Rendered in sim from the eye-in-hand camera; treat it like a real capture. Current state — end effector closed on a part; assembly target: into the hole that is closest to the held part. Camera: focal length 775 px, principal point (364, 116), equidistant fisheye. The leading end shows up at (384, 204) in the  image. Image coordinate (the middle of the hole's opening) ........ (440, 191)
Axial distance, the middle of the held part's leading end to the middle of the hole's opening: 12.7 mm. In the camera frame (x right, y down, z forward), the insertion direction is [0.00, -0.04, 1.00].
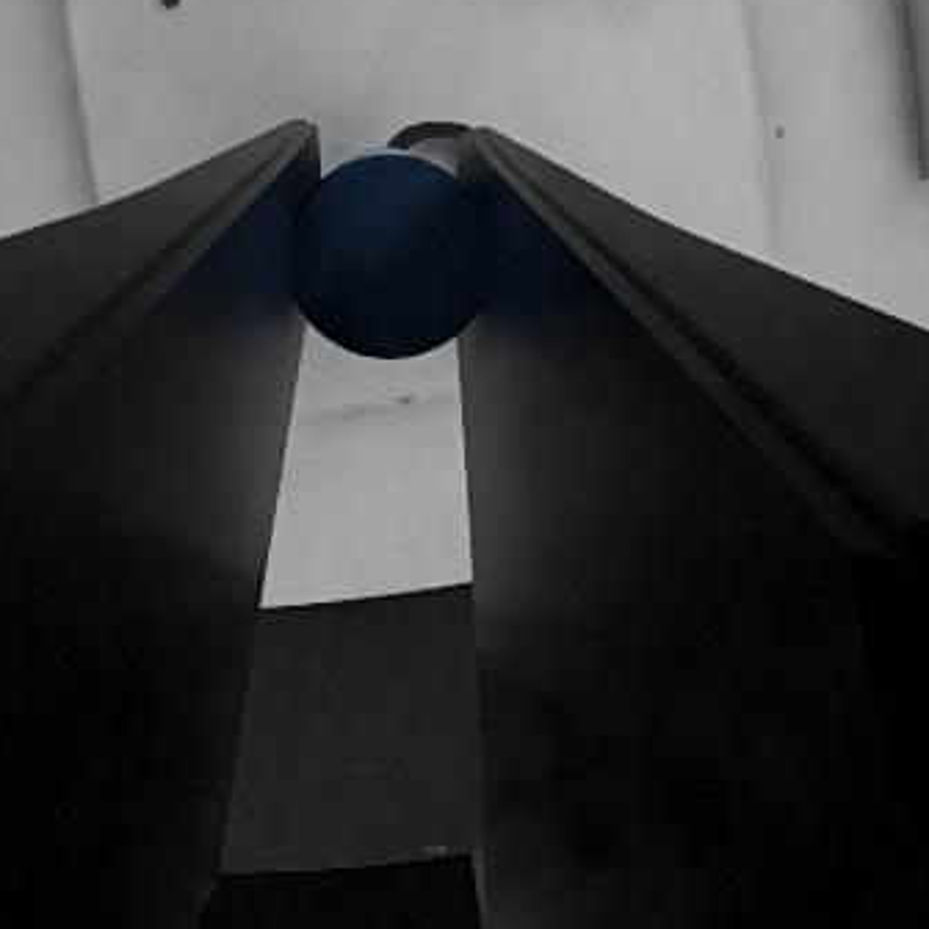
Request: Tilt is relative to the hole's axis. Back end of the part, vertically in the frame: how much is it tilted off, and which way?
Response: 4°, up
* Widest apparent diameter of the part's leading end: 114 px
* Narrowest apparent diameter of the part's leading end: 112 px
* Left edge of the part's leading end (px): (327, 204)
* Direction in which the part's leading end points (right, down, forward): [0.02, 0.03, 1.00]
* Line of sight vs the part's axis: 5°
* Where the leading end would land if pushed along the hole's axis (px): (382, 191)
